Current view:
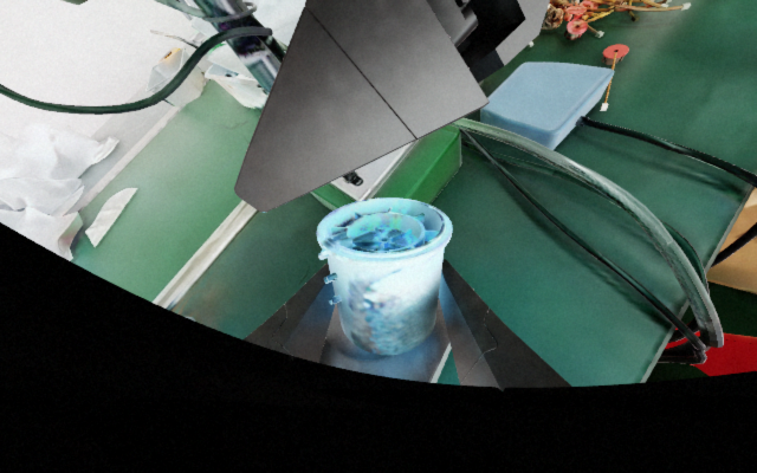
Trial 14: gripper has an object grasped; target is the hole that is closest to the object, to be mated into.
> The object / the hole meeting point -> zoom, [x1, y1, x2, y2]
[280, 140, 560, 420]
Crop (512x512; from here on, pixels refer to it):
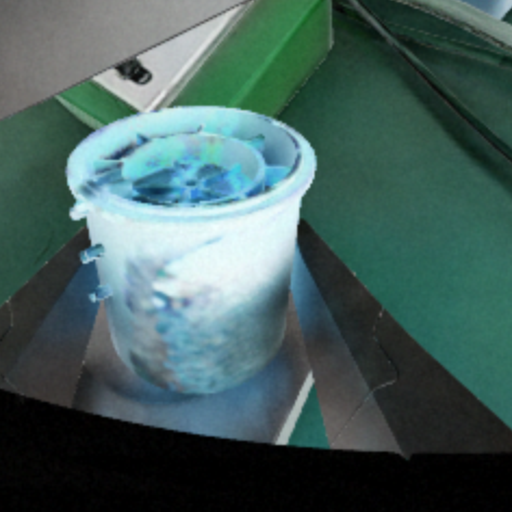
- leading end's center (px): (196,312)
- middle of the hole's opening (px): (164,308)
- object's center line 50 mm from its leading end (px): (190,165)
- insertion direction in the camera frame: [0.02, 0.74, 0.67]
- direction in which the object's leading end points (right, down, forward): [0.05, 0.86, 0.52]
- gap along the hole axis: 5.4 mm
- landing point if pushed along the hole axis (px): (196,322)
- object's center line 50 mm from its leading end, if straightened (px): (198,190)

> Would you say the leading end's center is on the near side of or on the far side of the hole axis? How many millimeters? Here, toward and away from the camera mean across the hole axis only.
near side, 4.8 mm

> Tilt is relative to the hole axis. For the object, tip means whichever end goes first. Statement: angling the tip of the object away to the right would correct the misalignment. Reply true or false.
false

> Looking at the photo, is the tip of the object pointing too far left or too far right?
It's pointing too far right.

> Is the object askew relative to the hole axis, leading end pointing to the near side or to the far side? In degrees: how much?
near side, 11 degrees

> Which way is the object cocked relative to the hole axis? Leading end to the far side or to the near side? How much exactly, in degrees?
near side, 11 degrees
